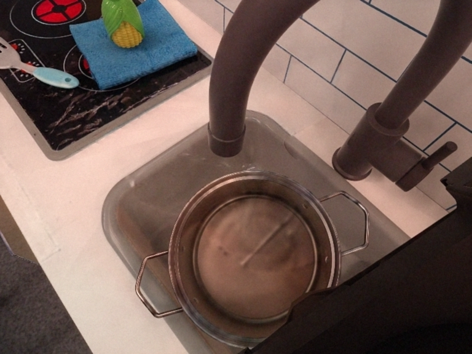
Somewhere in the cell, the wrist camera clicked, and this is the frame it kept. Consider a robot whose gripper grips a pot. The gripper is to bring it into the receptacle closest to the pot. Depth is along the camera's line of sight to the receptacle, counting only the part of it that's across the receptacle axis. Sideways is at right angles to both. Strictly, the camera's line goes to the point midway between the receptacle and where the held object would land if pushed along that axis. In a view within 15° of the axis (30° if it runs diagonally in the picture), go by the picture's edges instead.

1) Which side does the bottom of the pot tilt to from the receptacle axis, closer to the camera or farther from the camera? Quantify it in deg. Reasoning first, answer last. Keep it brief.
Bottom at [254, 254]
30 mm back along its center line: [252, 251]
If it were straight, that would be at [260, 243]
The difference has a component of 11.0 px closer to the camera
At about 1.67 px/mm, that's 11.0 / 1.67 = 6.6 mm
Its back end leans asin(6.6 / 30) = 13° that way, so its bottom points farther from the camera
Final answer: farther, 13°
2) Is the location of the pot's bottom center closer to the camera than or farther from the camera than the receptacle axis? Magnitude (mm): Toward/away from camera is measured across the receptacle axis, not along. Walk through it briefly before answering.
Bottom at [254, 254], receptacle at [269, 240]
Gap along the axis ≈ 22.2 mm
Pushed straight in, it lands at [251, 261]
Its miss has a component of 27.2 px closer to the camera
Scale that way ≈ 1.28 px/mm
Offset = 27.2 / 1.28 = 21.2 mm
Final answer: closer, 21.2 mm
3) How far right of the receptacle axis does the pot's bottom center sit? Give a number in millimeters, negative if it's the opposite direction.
-4.5
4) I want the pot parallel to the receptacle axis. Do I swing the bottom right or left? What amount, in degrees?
left, 3°
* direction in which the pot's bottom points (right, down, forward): [0.11, 0.32, 0.94]
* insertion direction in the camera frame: [-0.06, 0.47, 0.88]
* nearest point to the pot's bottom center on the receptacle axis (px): [274, 232]
